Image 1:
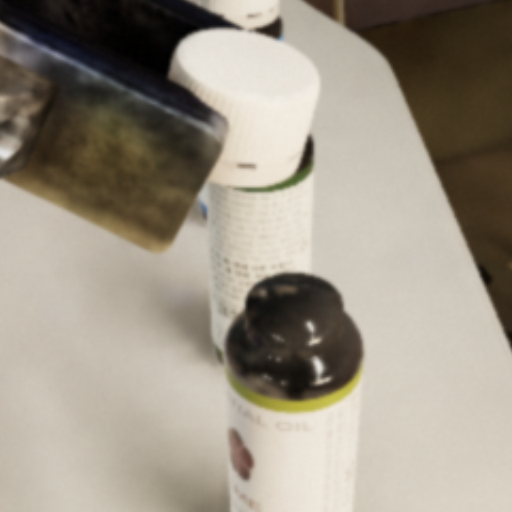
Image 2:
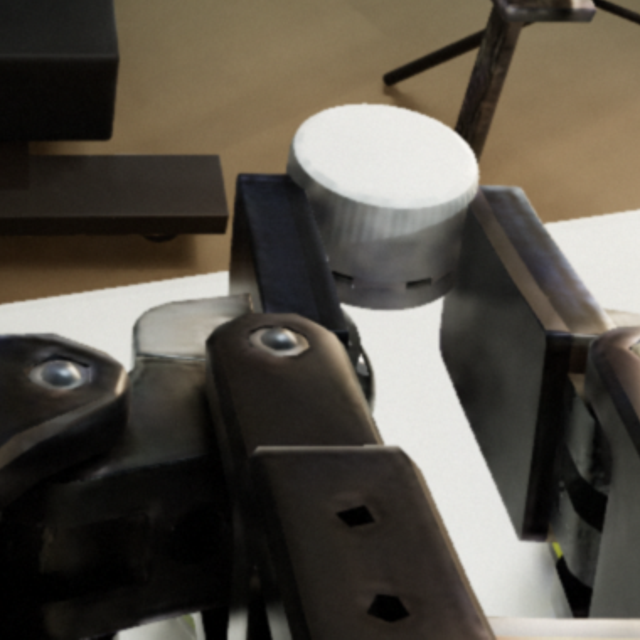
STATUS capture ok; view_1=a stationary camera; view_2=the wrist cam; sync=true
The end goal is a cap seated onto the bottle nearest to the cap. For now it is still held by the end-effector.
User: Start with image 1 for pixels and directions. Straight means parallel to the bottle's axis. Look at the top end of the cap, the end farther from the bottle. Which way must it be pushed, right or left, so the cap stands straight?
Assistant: Left
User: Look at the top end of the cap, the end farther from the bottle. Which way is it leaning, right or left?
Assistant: Right
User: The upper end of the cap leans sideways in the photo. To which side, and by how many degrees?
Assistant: Right, 12.4°
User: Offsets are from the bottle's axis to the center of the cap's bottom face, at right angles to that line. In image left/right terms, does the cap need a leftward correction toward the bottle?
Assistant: No
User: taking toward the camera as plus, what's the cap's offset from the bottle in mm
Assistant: +0.8 mm
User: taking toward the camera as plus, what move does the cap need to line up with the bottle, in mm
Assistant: -0.8 mm
